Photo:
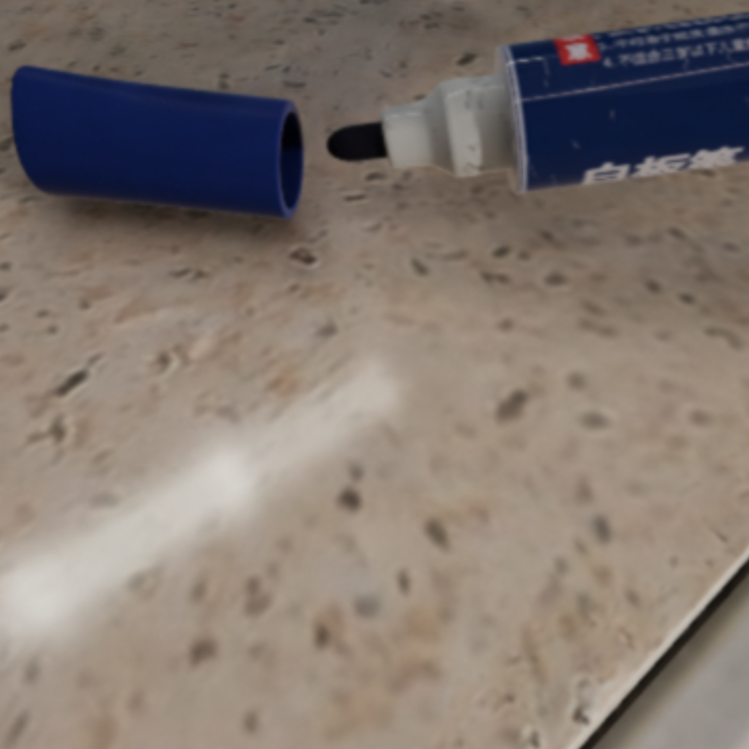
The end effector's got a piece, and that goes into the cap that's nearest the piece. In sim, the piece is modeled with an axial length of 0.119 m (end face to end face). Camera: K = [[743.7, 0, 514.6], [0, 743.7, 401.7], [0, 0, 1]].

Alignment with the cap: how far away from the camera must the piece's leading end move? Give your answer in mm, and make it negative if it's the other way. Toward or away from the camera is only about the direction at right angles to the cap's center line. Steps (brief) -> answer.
Leading end at (326, 147), cap at (291, 161)
Gap along the axis ≈ 5.3 mm
Pushed straight in, it lands at (285, 142)
Its miss has a component of 6.7 px towards the camera
Scale that way ≈ 1.8 px/mm
Offset = 6.7 / 1.8 = 3.7 mm
Answer: 3.7

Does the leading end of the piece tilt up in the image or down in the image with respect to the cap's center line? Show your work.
Leading end at (326, 147)
50 mm back along its center line: (697, 96)
If it were straight, that would be at (699, 187)
The difference has a component of 91.4 px up in the image
At about 7.87 px/mm, that's 91.4 / 7.87 = 11.6 mm
Its tail end leans asin(11.6 / 50) = 13° that way, so its leading end points down in the image
Answer: down

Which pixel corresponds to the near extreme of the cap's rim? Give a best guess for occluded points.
(280, 160)

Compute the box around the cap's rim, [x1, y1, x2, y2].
[280, 112, 301, 208]

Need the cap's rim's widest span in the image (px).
96

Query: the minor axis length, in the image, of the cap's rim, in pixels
21

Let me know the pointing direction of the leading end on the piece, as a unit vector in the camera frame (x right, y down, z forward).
[-0.99, 0.16, -0.07]
